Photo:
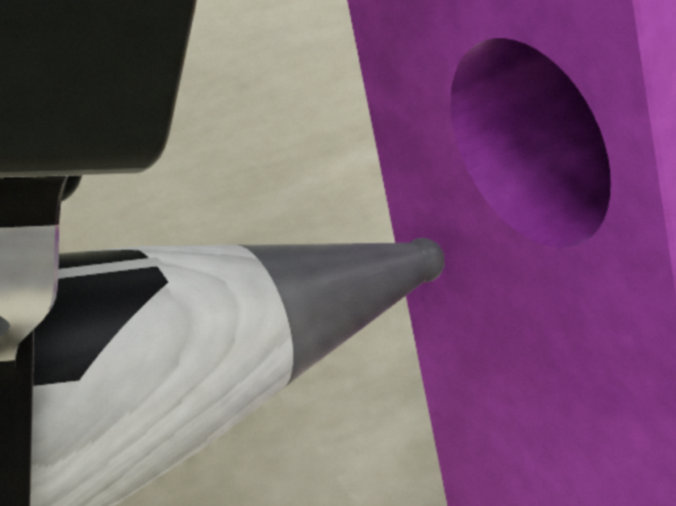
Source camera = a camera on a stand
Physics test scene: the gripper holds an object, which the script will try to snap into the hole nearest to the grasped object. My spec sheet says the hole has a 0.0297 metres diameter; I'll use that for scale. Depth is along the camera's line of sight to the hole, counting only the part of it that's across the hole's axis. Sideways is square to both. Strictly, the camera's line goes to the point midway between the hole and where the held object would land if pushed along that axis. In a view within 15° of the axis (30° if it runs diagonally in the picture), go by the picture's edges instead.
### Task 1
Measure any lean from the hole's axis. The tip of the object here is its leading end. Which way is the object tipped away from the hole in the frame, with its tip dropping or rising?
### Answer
dropping

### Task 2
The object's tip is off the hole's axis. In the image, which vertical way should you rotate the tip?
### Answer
Up

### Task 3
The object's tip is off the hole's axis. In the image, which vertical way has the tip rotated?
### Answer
Down

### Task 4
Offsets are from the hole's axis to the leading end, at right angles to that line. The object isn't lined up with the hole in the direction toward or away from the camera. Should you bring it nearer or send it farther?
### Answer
Nearer

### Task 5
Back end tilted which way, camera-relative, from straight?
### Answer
Away from the camera.

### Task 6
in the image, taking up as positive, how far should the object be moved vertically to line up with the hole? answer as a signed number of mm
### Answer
+7.7 mm

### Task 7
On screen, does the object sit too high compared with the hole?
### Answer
No

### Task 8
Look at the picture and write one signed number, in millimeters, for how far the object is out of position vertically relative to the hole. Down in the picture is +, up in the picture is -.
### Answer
+7.7 mm
